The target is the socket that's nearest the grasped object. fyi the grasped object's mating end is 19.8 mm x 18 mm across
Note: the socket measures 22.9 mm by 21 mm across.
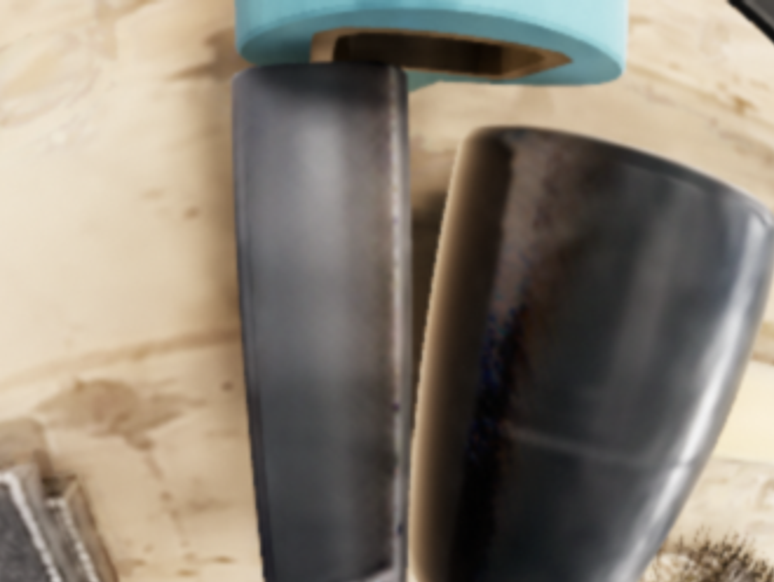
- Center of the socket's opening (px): (431, 55)
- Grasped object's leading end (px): (319, 83)
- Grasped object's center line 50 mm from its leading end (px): (331, 457)
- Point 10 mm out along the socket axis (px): (429, 129)
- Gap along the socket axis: 4 mm
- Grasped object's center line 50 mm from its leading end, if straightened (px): (326, 430)
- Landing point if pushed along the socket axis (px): (318, 56)
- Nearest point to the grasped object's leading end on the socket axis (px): (430, 82)
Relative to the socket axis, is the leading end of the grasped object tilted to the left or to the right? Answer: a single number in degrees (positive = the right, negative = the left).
-2
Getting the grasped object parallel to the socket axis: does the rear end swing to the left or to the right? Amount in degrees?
Left, 2 degrees
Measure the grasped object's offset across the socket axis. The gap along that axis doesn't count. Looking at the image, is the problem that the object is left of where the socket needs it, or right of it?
It's left of it.
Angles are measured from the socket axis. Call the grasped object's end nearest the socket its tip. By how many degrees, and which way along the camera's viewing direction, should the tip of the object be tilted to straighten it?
11° toward the camera
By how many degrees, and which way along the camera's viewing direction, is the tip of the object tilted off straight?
11° away from the camera
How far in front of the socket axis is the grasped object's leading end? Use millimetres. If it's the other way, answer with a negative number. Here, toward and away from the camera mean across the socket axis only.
-2
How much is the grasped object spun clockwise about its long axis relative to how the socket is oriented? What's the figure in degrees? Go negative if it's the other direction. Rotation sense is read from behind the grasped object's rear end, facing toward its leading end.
-1
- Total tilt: 11 degrees
